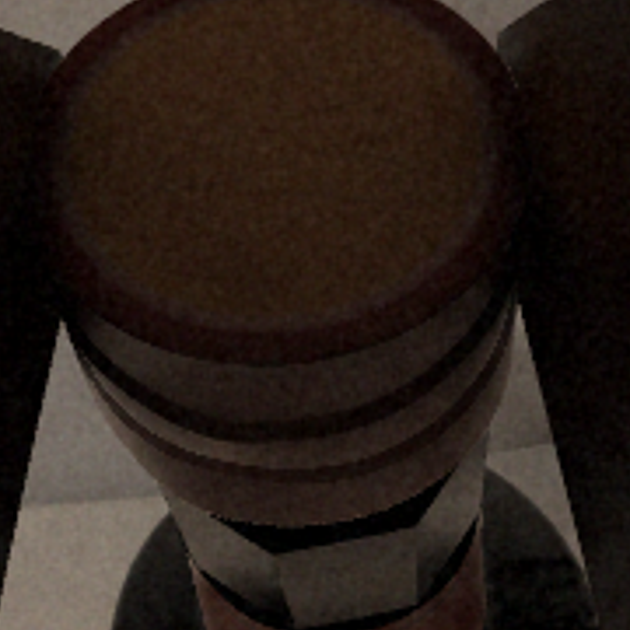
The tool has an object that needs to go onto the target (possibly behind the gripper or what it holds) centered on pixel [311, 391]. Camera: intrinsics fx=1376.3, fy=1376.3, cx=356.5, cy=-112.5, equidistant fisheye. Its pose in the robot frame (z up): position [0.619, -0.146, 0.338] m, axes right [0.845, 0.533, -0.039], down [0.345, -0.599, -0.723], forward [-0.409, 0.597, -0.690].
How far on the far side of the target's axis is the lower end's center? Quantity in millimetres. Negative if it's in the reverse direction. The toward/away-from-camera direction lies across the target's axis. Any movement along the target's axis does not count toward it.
2.6

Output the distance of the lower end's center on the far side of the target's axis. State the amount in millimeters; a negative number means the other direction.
2.6

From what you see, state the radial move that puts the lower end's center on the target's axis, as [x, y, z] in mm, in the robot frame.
[1.9, -1.7, 0.0]

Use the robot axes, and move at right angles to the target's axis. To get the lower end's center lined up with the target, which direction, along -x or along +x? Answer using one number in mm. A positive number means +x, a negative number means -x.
1.9

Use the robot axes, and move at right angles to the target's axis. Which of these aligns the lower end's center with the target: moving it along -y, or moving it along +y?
-y

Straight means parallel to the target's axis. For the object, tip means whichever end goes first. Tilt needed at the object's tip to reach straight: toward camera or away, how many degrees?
Away, 3°

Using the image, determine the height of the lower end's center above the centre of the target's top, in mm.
3.7

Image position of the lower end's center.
(299, 340)

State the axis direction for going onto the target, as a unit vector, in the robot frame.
[0.00, 0.00, -1.00]

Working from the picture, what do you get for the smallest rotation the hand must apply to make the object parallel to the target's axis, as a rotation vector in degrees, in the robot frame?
[2, 1, 0]

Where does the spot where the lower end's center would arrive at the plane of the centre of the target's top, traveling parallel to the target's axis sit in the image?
(302, 362)

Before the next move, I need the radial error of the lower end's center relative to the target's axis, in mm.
2.6
